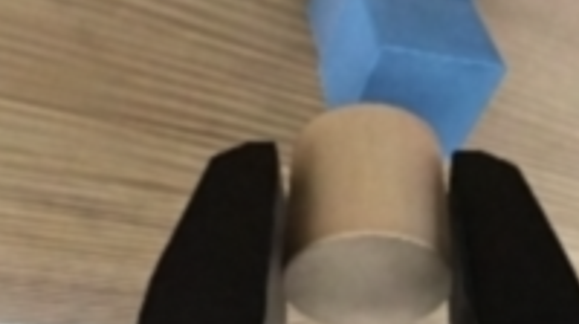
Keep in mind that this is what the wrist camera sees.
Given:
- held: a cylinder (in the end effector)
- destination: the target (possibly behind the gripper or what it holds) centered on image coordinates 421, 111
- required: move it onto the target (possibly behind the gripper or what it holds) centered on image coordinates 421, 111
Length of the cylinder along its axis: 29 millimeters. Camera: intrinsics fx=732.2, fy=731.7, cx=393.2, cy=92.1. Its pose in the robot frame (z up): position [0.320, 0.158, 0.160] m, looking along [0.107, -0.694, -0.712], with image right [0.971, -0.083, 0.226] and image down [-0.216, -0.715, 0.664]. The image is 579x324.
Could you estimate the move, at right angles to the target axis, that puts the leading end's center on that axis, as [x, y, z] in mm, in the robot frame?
[13.6, -3.9, 0.0]
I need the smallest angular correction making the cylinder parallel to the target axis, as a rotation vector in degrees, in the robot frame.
[1, 11, 0]
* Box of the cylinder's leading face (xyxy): [292, 101, 441, 201]
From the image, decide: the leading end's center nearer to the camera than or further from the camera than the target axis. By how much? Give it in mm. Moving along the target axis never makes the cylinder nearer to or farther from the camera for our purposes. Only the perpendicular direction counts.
Nearer, 5.6 mm
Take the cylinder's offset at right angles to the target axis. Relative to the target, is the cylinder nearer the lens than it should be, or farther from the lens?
Nearer
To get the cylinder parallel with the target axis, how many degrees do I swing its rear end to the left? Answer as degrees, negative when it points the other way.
-11
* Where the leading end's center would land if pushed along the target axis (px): [355, 113]
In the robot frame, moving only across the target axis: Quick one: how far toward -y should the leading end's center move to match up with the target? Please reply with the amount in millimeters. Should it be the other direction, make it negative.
+3.9
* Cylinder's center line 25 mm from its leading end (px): [367, 264]
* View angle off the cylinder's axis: 48°
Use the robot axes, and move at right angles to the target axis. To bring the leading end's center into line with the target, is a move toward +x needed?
Yes
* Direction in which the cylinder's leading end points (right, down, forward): [-0.03, -0.68, 0.73]
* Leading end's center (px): [367, 154]
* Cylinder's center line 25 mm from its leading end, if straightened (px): [397, 261]
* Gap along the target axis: 11.7 mm
